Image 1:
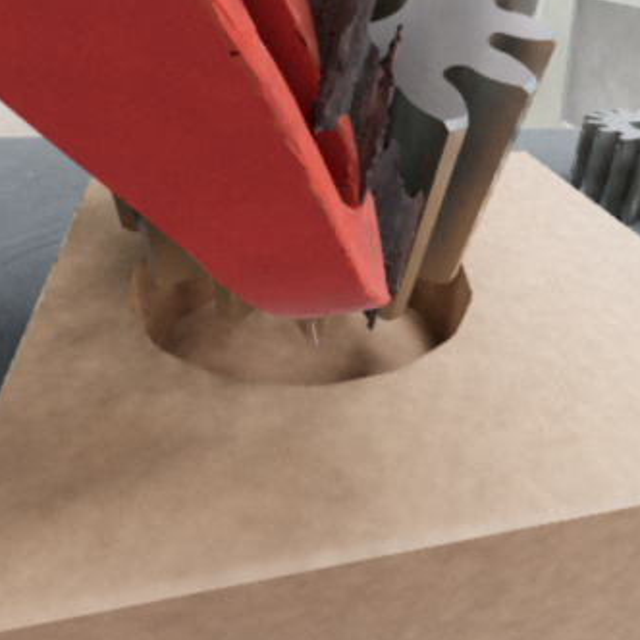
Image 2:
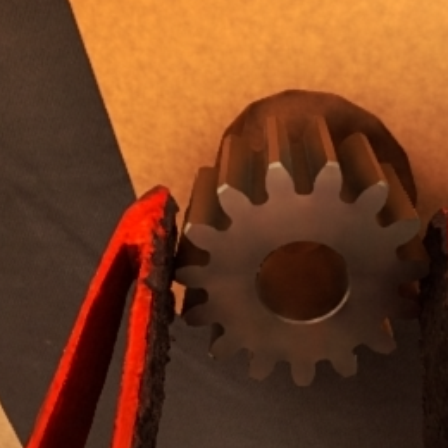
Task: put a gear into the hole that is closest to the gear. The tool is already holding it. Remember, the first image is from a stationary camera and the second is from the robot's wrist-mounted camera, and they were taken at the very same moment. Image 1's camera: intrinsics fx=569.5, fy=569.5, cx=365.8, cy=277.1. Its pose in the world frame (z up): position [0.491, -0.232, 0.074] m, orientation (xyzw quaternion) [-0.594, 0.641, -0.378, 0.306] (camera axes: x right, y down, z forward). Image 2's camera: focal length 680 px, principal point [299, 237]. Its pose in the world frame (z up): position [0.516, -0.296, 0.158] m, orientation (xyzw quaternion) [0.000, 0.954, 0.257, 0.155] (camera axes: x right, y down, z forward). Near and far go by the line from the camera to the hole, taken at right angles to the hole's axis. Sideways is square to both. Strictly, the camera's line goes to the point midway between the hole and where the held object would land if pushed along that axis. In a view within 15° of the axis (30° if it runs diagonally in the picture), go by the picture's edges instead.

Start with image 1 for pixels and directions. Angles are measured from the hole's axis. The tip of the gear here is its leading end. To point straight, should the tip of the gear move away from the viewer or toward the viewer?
toward

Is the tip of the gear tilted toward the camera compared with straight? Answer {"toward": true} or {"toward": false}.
{"toward": false}

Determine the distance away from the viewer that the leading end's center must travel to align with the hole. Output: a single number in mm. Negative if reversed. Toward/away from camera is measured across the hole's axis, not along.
0.3

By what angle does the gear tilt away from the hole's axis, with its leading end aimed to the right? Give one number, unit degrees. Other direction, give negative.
-3

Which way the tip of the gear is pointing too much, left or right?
It points too much to the left.

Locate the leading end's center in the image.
[305, 187]

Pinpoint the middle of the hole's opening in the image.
[305, 271]

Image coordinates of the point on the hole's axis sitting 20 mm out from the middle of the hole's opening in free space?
[305, 123]

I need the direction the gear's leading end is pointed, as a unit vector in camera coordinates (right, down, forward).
[-0.14, 0.60, 0.79]

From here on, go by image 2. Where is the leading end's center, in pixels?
[295, 218]

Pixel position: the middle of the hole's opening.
[311, 191]

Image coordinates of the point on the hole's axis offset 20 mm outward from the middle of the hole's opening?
[281, 237]

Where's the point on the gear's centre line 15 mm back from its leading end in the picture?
[299, 254]

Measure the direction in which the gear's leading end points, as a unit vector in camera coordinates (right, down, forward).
[-0.06, -0.44, 0.89]

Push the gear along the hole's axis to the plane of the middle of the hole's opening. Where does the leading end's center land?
[312, 191]

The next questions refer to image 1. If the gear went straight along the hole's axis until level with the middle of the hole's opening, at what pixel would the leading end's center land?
[305, 273]
